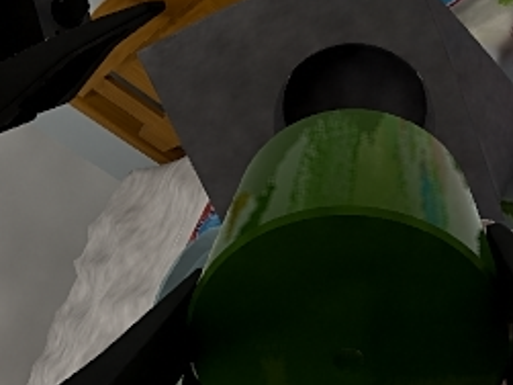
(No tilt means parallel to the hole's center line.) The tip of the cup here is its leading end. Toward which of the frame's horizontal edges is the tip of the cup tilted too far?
Toward the top edge
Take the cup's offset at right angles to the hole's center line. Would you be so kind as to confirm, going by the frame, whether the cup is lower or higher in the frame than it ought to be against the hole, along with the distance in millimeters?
Lower, 7 mm
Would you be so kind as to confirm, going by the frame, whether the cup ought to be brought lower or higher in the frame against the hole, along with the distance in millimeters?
Higher, 7 mm
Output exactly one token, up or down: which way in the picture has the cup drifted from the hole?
down
